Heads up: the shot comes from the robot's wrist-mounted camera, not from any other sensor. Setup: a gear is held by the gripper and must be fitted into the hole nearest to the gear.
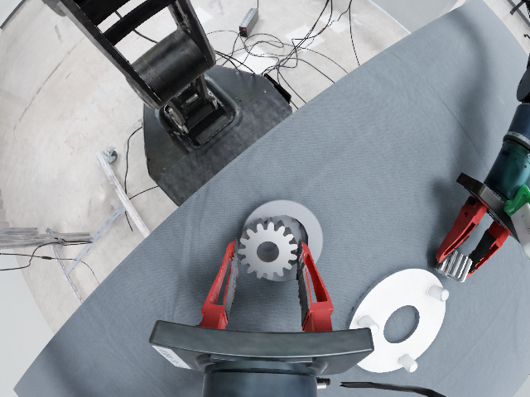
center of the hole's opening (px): (282, 241)
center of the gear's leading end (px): (267, 242)
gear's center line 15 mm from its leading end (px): (267, 248)
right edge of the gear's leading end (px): (294, 242)
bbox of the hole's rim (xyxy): [255, 215, 308, 267]
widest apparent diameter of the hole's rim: 53 px
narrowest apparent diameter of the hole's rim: 52 px
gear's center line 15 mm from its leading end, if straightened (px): (267, 245)
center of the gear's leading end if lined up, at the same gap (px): (282, 242)
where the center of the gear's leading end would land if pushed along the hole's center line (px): (267, 242)
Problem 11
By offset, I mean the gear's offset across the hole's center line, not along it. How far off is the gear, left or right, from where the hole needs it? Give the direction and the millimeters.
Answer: 11.7 mm left
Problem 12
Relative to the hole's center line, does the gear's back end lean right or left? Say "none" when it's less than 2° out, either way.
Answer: none
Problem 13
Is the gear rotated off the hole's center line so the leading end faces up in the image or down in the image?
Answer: up
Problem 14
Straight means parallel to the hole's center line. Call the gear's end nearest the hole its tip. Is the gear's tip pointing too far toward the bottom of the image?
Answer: No
